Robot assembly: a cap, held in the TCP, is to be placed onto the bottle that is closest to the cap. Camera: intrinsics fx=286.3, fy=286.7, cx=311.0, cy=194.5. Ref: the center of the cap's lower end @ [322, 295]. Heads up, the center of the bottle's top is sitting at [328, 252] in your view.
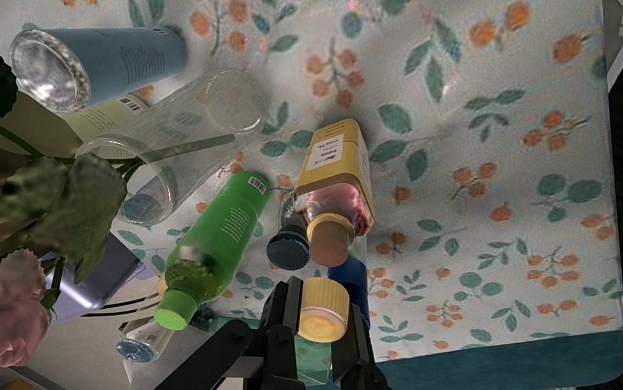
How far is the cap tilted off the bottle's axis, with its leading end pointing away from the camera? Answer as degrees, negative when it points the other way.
0
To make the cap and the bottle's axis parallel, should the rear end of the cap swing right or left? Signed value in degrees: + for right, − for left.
1
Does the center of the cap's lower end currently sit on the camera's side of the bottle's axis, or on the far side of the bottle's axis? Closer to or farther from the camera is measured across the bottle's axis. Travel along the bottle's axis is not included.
far side
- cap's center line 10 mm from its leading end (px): [320, 310]
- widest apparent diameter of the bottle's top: 39 px
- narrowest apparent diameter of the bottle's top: 29 px
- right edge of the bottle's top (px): [348, 255]
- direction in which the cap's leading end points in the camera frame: [0.16, -0.53, 0.83]
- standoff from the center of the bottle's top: 32 mm
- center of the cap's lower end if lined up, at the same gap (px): [323, 291]
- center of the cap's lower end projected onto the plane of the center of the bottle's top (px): [327, 256]
